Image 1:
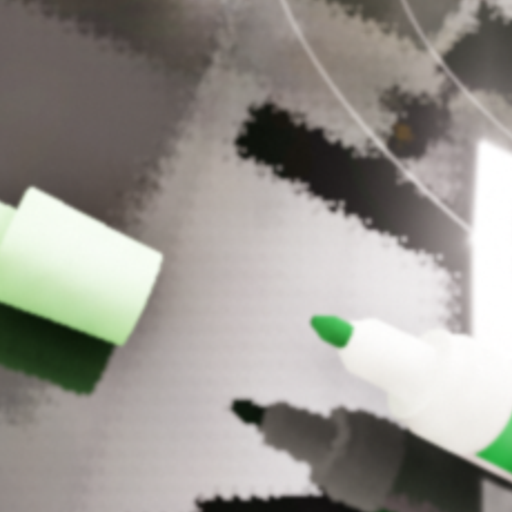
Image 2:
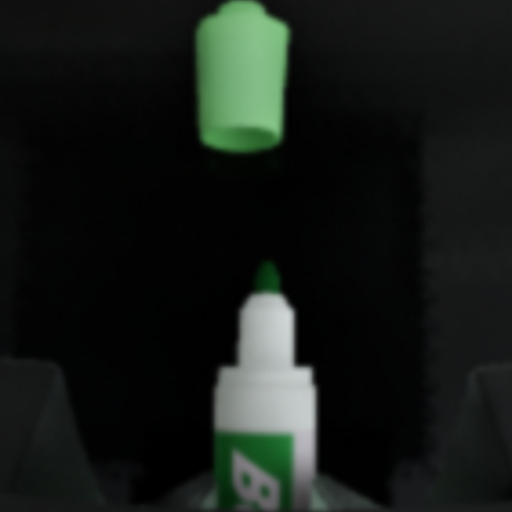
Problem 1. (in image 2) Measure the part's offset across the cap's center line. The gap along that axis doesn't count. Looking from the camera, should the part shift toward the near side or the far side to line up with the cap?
Far side
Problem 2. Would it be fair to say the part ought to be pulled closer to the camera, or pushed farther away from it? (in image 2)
pushed
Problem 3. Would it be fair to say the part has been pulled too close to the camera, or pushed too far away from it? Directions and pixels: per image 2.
pulled
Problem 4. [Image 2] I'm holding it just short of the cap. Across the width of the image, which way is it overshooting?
To the right.
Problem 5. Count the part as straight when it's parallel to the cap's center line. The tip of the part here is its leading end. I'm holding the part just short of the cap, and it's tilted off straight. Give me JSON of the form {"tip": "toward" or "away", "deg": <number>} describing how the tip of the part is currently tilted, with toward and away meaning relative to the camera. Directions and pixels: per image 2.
{"tip": "toward", "deg": 4}
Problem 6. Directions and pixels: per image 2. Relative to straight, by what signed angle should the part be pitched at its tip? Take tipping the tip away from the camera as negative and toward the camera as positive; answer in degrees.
-4°
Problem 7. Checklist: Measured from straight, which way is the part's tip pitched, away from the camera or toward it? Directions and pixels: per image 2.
The tip is pitched 4° toward the camera.
